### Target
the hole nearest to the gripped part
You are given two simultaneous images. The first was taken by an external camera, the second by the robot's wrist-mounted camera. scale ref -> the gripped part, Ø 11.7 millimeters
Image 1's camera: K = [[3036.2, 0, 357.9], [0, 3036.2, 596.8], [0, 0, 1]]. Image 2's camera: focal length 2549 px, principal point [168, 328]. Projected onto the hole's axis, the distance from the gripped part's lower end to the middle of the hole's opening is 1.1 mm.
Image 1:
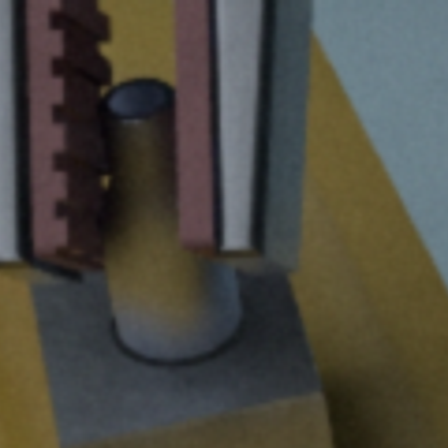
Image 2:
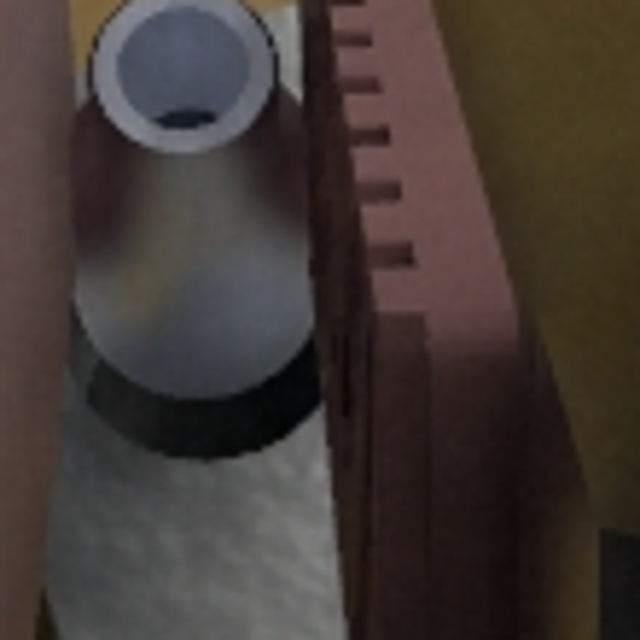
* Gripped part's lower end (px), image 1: [180, 322]
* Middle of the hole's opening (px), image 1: [181, 320]
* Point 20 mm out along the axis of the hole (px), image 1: [147, 149]
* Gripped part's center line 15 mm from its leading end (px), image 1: [155, 192]
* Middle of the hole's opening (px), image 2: [205, 321]
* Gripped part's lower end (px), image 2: [198, 280]
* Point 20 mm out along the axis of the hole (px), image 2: [193, 154]
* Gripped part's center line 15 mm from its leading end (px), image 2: [190, 164]
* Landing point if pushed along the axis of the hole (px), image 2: [199, 288]
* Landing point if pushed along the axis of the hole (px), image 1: [181, 331]
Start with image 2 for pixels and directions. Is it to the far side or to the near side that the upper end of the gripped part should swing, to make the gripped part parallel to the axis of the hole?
Far side
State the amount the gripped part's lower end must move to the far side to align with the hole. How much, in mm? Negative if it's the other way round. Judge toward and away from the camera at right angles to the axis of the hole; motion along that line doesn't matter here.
-1.7
